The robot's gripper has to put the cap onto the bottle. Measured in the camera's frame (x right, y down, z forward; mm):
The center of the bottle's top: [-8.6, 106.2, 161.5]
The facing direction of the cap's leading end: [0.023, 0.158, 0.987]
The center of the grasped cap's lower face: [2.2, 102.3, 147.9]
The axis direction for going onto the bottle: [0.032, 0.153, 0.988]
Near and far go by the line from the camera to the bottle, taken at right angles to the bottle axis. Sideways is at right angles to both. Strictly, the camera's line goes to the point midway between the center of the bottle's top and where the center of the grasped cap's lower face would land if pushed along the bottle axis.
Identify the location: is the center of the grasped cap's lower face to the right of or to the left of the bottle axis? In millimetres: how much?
right, 11.1 mm
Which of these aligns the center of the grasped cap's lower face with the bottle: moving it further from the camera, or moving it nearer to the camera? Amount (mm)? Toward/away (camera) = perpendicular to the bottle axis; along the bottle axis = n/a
further, 2.9 mm
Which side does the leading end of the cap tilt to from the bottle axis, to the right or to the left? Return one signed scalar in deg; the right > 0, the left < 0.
0
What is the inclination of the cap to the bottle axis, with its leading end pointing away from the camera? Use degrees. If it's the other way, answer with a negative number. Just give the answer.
0
